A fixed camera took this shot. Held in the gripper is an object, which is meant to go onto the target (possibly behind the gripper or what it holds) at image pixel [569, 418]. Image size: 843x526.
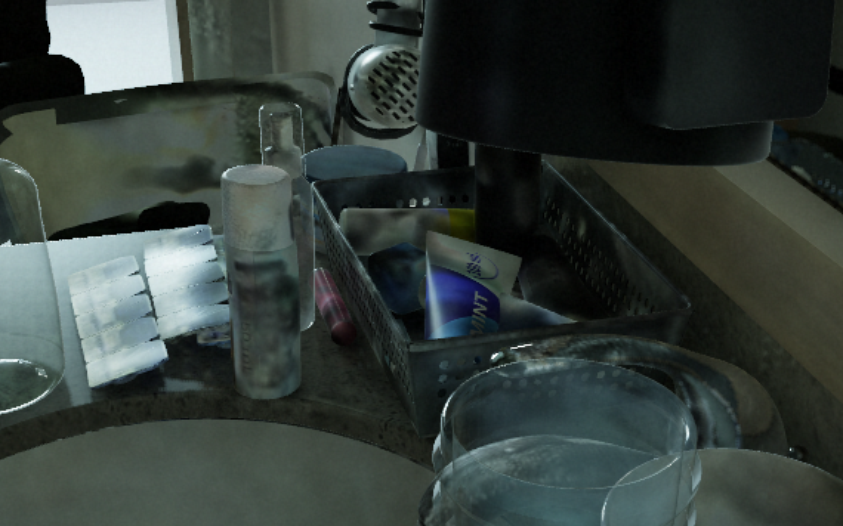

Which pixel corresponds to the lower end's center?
(587, 138)

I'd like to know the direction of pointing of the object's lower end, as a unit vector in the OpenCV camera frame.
[-0.09, 0.95, 0.28]

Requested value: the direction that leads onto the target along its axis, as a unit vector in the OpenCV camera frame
[-0.02, 0.88, 0.48]

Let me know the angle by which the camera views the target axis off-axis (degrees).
59°

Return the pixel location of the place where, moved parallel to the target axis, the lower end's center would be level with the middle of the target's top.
(570, 417)

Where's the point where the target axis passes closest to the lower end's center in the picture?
(586, 139)

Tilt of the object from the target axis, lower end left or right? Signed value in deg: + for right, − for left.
-3

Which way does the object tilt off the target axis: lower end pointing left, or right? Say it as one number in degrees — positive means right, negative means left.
-3

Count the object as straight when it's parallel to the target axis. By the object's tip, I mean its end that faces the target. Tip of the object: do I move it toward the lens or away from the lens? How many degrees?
Away from the lens, 12°

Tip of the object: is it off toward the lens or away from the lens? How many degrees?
Toward the lens, 12°
